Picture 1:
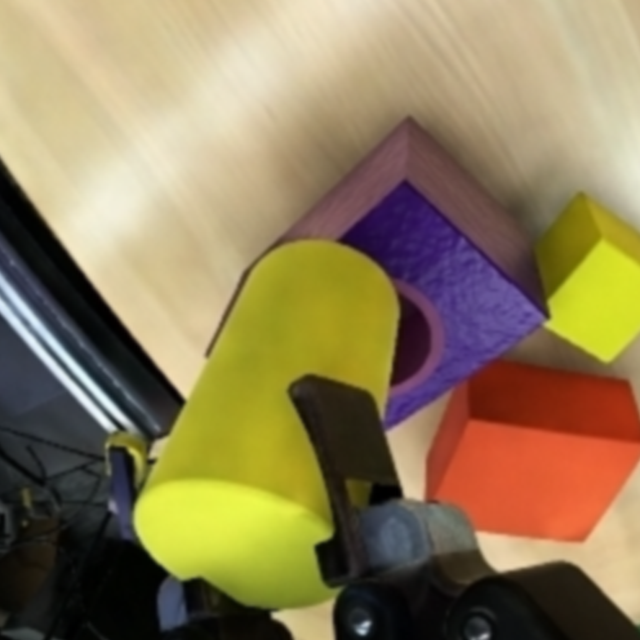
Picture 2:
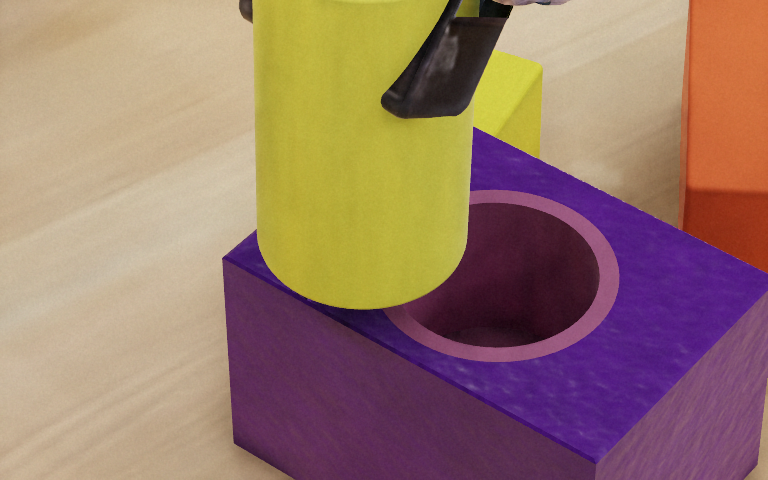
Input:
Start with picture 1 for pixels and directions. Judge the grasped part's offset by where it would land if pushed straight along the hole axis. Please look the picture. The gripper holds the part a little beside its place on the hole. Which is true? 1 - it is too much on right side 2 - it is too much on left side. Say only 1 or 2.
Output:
2
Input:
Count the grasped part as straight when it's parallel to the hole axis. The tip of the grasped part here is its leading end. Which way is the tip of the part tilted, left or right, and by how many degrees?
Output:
Right, 2 degrees
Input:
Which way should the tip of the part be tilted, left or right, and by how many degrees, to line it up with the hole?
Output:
Left, 2 degrees
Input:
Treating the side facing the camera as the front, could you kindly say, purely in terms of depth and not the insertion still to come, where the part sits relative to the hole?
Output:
In front of it
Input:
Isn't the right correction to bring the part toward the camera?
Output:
No
